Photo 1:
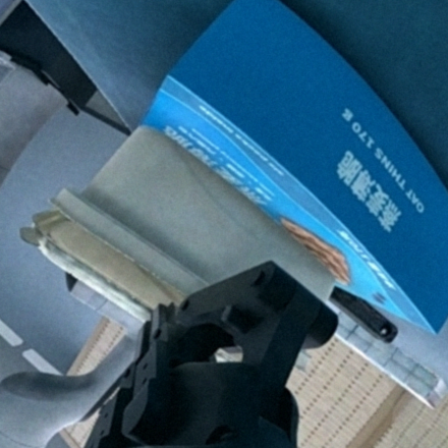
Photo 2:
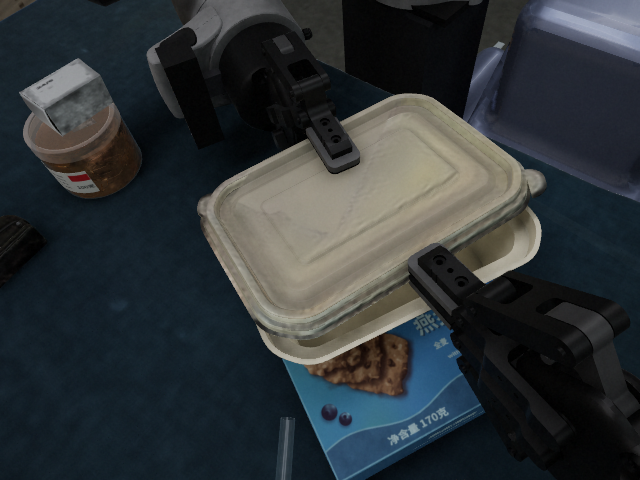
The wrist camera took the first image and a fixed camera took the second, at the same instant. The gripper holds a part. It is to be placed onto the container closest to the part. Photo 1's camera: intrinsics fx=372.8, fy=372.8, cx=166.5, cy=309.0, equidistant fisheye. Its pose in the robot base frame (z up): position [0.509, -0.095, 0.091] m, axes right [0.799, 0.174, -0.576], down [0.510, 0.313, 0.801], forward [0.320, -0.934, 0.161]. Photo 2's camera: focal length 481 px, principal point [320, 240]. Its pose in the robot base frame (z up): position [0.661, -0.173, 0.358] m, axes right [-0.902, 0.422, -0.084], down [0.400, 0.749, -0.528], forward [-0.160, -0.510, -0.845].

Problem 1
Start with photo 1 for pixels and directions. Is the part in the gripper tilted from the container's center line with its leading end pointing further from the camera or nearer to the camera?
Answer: Nearer
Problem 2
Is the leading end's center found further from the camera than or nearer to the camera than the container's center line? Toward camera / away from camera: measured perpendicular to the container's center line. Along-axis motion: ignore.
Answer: Further
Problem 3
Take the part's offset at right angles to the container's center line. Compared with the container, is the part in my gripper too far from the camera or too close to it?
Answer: It's too far from the camera.
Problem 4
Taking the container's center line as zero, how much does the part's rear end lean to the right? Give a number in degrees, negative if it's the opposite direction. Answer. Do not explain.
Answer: -1
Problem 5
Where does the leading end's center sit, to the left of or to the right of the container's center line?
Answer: Left
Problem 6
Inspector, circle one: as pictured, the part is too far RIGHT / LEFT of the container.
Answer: Left
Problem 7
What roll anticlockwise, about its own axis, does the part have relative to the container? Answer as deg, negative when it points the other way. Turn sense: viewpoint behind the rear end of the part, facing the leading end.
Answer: 6
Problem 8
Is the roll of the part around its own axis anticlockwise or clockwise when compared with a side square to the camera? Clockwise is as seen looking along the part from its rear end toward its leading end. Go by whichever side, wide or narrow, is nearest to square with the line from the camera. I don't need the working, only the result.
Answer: Clockwise
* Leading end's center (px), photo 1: [168, 284]
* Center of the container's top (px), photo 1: [179, 279]
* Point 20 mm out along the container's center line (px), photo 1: [161, 304]
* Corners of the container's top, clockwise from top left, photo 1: [38, 200], [66, 195], [246, 317], [322, 389]
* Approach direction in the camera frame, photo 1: [0.58, -0.80, -0.16]
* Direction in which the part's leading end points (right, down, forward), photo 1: [0.58, -0.77, -0.26]
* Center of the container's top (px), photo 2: [375, 227]
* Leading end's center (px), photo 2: [360, 200]
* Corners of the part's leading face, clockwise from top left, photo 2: [187, 205], [415, 88], [555, 193], [278, 363]
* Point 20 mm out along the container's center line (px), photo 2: [375, 208]
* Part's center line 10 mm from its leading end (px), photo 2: [359, 189]
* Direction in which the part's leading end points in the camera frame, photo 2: [0.14, 0.59, 0.79]
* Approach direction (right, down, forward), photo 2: [0.08, 0.53, 0.84]
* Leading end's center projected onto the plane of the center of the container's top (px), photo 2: [360, 208]
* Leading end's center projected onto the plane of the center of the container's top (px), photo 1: [176, 274]
